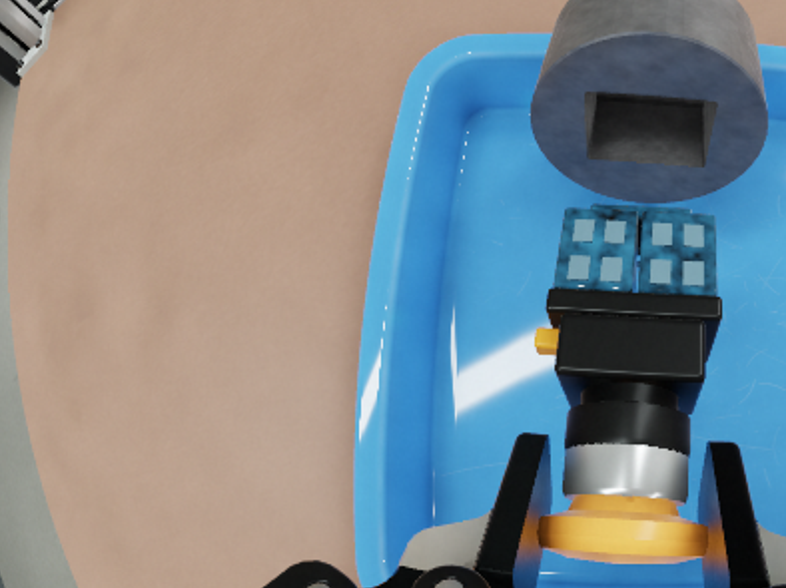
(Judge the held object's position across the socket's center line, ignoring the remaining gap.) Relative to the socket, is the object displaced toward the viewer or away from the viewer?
Toward the viewer
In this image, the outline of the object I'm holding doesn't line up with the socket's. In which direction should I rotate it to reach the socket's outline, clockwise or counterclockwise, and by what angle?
Clockwise, 2°.
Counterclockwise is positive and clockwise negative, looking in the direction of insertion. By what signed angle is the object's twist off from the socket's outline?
+2°
